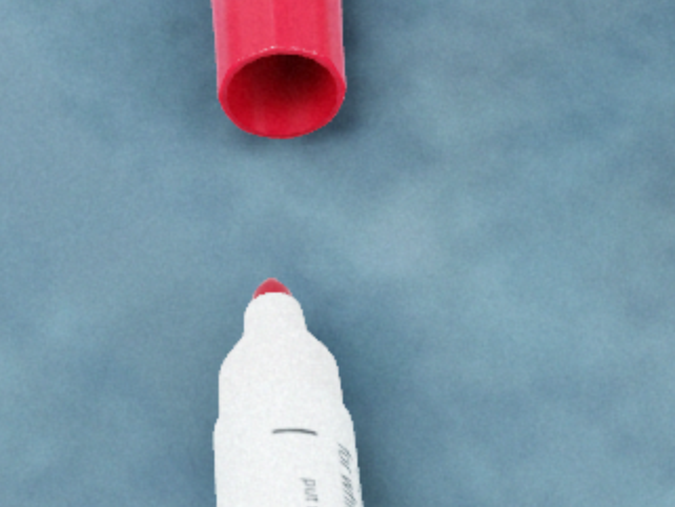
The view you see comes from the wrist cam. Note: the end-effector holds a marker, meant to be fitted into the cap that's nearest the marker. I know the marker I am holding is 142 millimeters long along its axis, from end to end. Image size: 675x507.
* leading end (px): x=270, y=283
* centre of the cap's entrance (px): x=282, y=95
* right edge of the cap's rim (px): x=337, y=91
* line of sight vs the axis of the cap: 45 deg
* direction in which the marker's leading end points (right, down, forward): [-0.06, -0.71, 0.70]
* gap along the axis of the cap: 28.8 mm
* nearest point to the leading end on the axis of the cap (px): x=293, y=281
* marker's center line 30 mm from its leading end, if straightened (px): x=282, y=505
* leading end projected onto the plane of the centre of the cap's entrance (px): x=260, y=96
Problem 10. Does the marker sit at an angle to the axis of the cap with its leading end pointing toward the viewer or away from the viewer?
away
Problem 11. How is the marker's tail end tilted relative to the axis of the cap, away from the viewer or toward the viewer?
toward
